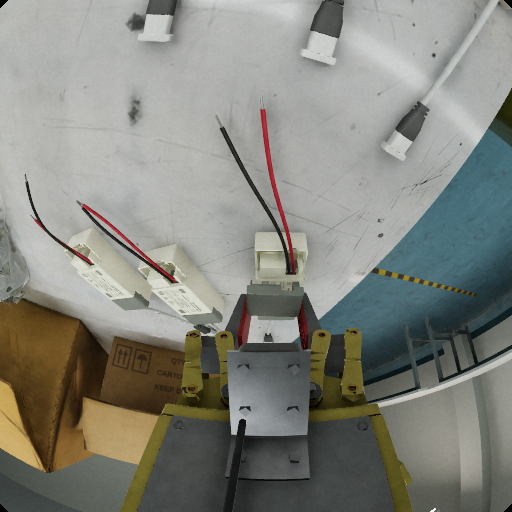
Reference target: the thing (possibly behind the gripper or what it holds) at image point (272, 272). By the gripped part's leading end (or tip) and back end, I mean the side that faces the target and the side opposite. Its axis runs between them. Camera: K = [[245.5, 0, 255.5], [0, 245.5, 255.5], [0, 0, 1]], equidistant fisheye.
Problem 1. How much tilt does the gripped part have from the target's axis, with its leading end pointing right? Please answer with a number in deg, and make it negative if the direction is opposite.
0
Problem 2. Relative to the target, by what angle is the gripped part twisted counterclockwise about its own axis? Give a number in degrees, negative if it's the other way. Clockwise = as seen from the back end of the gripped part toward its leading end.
-3
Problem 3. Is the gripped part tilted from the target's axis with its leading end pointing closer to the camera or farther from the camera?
farther
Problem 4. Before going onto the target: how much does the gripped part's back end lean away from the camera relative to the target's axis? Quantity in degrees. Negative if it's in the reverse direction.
-11
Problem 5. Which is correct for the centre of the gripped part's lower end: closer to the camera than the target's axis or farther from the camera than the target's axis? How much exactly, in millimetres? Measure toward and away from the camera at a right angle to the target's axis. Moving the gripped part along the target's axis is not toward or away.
farther, 5.7 mm
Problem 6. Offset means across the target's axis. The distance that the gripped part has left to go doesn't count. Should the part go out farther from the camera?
No
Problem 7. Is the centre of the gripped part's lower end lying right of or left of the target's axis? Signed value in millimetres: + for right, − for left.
0.9
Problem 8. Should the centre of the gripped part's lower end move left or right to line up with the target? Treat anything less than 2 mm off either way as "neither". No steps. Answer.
neither
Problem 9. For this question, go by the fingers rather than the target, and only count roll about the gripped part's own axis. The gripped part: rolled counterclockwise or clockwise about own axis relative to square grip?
clockwise
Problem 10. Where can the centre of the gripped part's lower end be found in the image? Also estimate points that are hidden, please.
[273, 290]
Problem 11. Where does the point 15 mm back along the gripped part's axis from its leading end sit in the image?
[274, 305]
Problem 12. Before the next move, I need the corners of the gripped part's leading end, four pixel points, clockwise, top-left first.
[250, 279], [298, 280], [295, 299], [250, 298]
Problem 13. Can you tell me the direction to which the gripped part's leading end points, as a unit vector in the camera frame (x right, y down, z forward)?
[0.04, -0.63, 0.77]
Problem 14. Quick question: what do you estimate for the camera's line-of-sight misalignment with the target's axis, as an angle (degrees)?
54 degrees
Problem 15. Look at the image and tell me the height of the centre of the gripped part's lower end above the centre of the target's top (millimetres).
12.4 mm
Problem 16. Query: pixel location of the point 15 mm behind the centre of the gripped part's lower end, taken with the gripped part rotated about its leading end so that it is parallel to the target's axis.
[274, 307]
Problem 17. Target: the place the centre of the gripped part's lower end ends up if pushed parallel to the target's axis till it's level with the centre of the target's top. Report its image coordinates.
[273, 276]
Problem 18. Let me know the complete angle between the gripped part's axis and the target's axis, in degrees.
11 degrees
